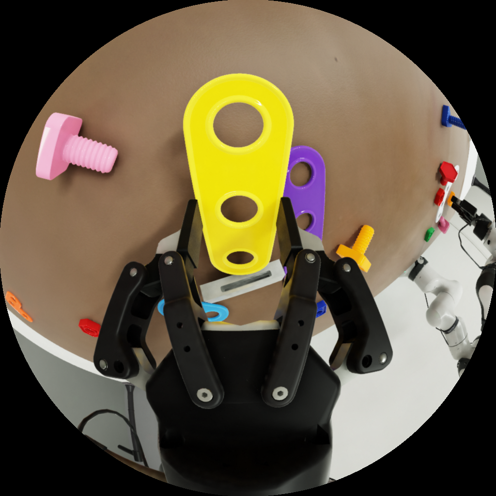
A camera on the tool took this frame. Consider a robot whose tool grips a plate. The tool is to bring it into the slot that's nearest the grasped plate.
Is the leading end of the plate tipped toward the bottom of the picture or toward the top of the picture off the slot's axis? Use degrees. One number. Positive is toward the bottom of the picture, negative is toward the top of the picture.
17
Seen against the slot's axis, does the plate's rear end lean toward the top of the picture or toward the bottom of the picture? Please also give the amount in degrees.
Up, 17°
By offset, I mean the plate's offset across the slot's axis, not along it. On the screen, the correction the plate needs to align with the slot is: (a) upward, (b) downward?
(b) downward
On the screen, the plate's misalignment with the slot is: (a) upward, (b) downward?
(a) upward
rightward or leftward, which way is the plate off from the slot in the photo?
leftward
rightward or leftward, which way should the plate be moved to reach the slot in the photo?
rightward
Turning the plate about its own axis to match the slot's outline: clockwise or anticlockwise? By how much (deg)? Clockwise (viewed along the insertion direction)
Anticlockwise, 16°
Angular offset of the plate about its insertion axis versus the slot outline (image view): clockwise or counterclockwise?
clockwise
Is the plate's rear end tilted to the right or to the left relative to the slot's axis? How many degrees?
Right, 5°
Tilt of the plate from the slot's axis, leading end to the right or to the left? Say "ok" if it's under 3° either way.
Left
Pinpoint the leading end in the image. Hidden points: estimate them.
(240, 273)
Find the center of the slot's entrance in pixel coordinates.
(246, 281)
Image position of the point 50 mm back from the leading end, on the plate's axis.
(239, 239)
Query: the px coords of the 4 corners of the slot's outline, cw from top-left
(219, 286), (270, 269), (272, 275), (221, 292)
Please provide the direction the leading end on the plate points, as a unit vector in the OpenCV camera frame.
[-0.02, 0.63, 0.78]
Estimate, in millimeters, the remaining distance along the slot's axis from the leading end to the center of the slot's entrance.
Can't tell exactly from nearly end-on: probably 0 to 13 mm. A side view would settle it.
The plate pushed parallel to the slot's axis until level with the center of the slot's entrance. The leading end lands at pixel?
(241, 274)
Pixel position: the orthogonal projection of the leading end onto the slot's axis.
(245, 280)
